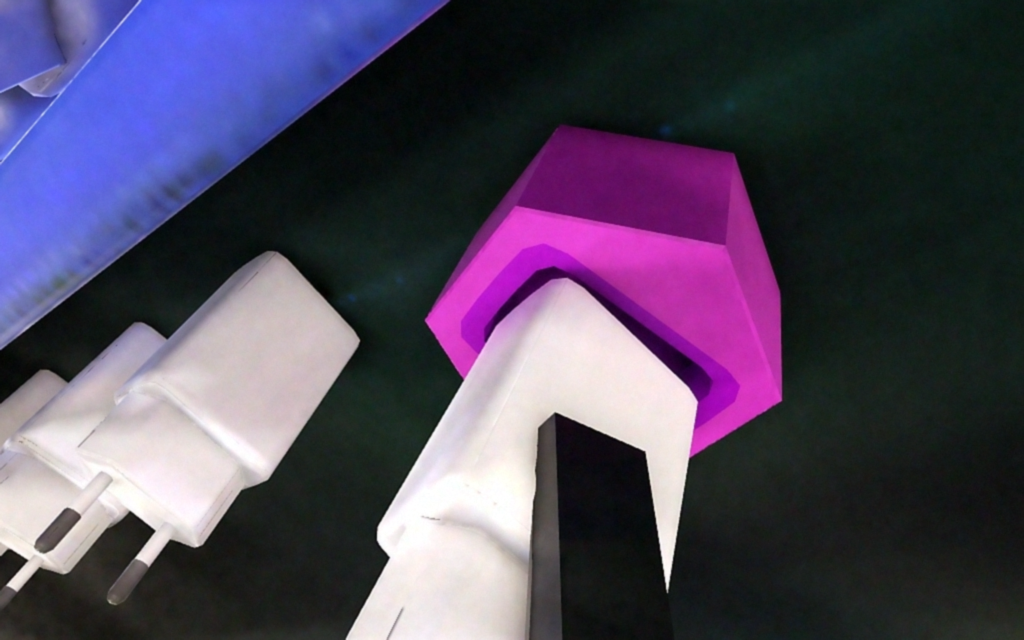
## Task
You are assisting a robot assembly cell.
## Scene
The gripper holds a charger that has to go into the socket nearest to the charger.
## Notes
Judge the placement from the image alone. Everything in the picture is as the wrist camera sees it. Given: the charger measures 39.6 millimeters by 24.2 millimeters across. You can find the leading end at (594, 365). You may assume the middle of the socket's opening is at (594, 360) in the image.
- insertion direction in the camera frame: [0.27, -0.61, 0.74]
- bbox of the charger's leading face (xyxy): [486, 264, 708, 452]
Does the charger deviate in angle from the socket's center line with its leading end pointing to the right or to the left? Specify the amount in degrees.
2.6° right
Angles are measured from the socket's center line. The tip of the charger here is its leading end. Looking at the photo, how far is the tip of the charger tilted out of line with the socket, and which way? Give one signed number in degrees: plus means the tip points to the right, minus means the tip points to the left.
2.6°
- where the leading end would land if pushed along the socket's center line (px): (598, 353)
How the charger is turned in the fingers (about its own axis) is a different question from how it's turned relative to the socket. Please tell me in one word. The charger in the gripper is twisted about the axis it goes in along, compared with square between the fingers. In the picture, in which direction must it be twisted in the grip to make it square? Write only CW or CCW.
CCW
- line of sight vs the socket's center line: 43.1°
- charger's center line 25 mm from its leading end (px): (563, 451)
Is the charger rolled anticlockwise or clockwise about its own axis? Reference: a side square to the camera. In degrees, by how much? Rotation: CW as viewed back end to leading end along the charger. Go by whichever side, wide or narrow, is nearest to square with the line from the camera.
28.7° clockwise
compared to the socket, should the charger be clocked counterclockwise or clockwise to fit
counterclockwise
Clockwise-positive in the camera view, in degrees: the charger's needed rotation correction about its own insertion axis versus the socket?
-6.2°
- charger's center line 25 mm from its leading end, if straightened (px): (568, 460)
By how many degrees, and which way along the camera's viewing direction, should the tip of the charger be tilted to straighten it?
4.3° toward the camera
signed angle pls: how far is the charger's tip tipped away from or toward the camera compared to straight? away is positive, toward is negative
+4.3°
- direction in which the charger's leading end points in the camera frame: [0.31, -0.55, 0.78]
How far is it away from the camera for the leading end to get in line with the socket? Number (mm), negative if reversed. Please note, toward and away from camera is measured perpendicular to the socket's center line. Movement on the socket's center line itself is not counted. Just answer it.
2.0
